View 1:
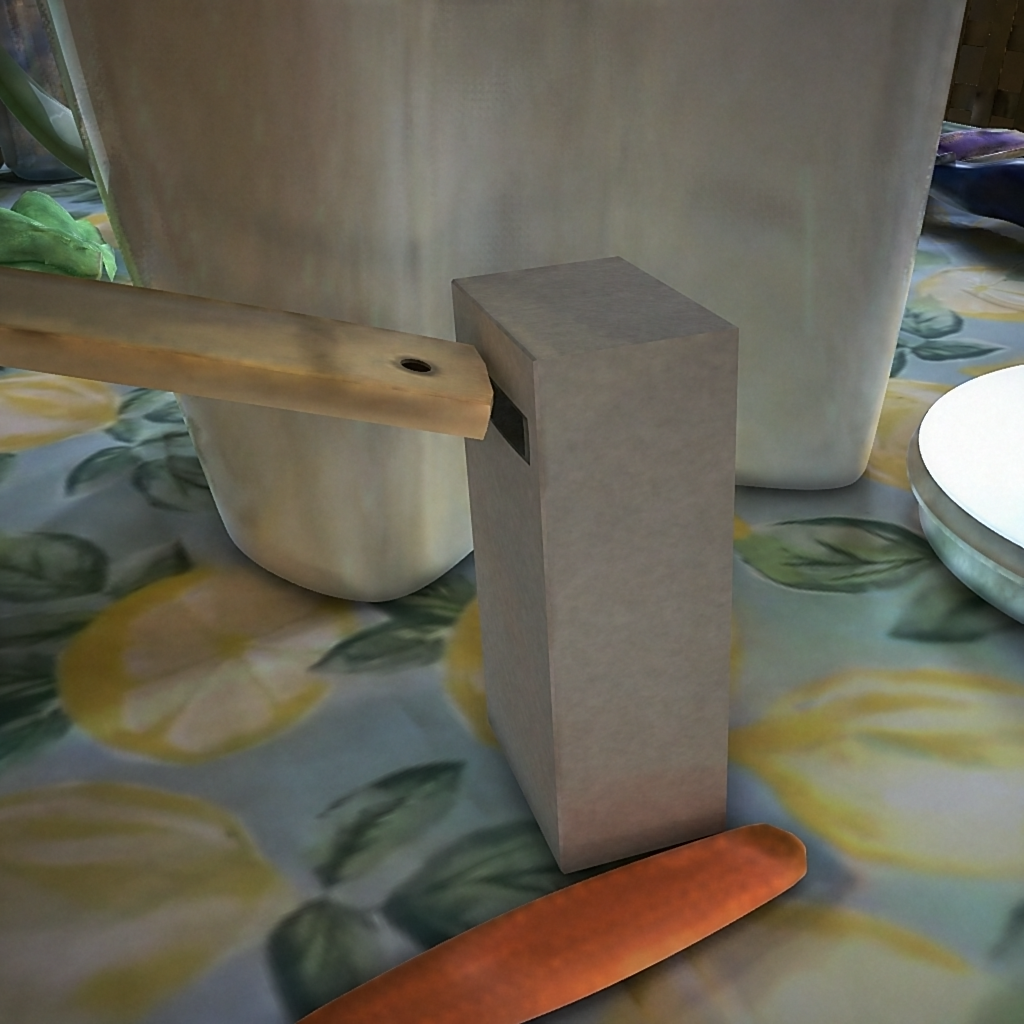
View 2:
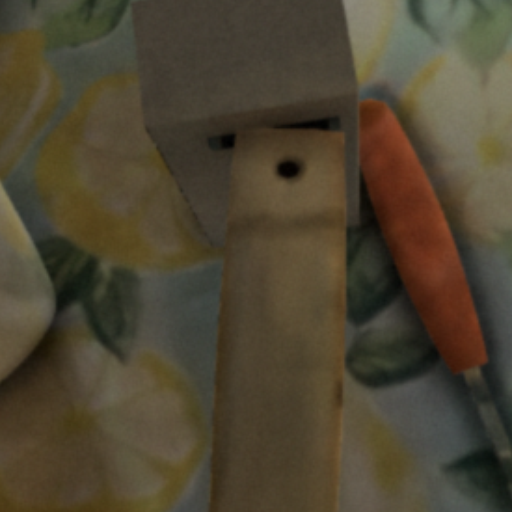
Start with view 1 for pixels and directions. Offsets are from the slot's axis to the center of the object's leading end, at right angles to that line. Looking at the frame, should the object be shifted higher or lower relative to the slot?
Lower

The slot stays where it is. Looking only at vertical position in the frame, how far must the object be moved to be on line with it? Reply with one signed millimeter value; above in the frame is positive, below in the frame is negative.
-3 mm

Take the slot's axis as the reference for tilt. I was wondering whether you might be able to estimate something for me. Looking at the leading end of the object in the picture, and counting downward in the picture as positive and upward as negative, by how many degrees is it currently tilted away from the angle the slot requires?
+18°

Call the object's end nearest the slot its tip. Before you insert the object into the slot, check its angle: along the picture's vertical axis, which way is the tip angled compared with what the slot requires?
Down

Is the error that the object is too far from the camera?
No

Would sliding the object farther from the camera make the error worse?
No

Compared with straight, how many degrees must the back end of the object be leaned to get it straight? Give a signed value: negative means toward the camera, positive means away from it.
-2°

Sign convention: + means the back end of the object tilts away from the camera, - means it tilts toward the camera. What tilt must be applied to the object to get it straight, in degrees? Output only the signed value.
-2

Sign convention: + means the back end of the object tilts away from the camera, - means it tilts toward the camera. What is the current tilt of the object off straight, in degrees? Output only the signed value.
+2
